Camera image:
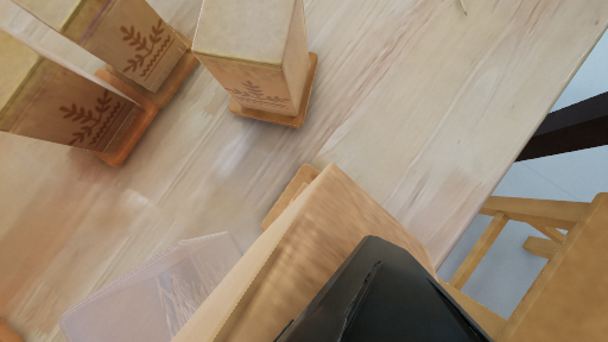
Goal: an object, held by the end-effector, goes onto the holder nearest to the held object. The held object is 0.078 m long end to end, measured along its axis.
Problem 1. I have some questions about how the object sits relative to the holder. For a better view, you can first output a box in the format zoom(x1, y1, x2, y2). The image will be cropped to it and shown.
zoom(210, 32, 520, 342)
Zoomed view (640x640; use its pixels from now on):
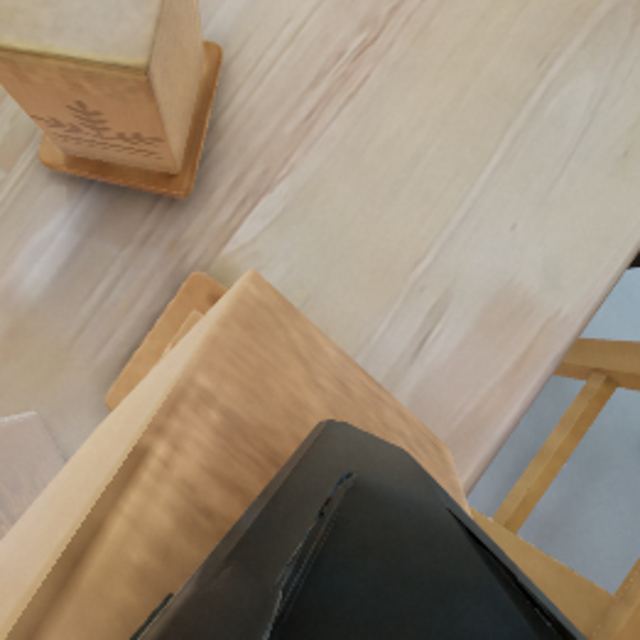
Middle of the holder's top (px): (209, 397)
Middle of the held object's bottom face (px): (260, 438)
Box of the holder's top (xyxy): [119, 306, 300, 490]
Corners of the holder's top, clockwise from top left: (194, 306), (300, 380), (224, 490), (119, 413)
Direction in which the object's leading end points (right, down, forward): [0.23, -0.24, 0.94]
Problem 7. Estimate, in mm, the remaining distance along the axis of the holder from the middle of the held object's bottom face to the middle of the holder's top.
Hard to tell when looking along the axis: roughly 31 to 47 mm. A look from the side would help.
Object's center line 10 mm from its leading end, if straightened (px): (263, 449)
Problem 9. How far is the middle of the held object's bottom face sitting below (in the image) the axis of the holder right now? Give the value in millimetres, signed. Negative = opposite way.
3.1
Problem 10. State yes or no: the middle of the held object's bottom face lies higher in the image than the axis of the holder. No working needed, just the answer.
No
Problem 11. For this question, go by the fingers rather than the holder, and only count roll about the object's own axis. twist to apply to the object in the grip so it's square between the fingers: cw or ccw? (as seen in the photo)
ccw
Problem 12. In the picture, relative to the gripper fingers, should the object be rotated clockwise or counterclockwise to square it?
It should be rotated counterclockwise.
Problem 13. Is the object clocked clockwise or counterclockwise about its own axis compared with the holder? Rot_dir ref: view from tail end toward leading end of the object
Clockwise
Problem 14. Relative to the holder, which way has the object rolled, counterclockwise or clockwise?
Clockwise
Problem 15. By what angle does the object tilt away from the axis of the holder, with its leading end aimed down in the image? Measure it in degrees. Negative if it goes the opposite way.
-19.2
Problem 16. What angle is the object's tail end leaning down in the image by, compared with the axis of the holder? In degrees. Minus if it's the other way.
19.2
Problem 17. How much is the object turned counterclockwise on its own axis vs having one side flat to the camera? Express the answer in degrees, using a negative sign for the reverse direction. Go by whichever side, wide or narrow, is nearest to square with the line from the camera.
-29.1
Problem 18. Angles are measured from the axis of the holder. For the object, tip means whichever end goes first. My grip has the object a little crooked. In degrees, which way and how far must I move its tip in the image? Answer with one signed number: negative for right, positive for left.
10.0°
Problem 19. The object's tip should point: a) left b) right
a
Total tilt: 21.8°
